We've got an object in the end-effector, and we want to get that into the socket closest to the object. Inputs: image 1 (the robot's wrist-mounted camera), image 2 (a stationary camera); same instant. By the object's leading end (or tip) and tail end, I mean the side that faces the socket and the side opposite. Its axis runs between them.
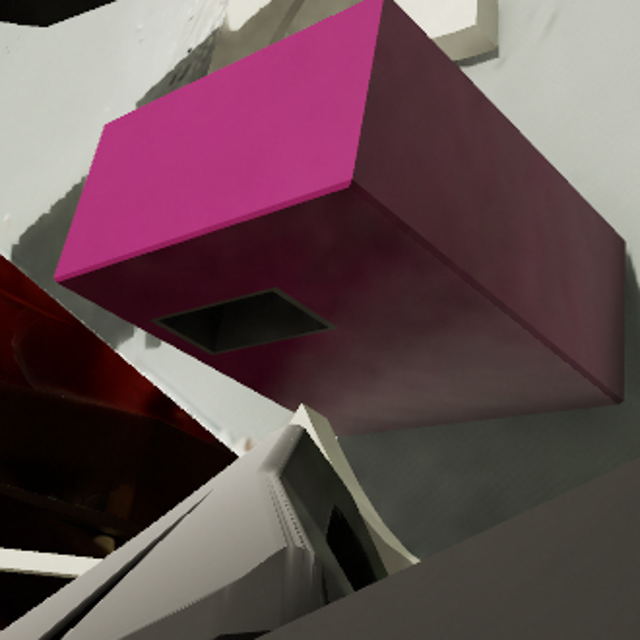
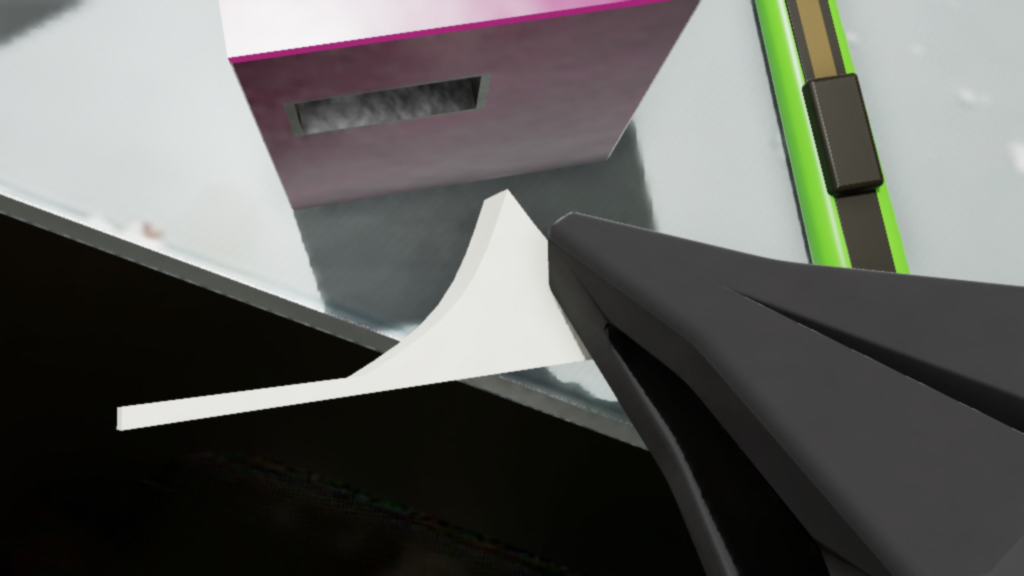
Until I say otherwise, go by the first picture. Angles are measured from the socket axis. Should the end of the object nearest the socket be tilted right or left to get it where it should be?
right
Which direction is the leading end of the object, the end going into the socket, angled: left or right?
left
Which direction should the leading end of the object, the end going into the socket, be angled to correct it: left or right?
right
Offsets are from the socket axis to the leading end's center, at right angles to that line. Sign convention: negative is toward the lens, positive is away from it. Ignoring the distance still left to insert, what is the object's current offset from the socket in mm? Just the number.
-5.6
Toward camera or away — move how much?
5.6 mm away from the camera.
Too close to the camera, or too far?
Too close.
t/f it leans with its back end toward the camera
false
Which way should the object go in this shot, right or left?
It should go left.
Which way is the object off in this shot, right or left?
It's off to the right.
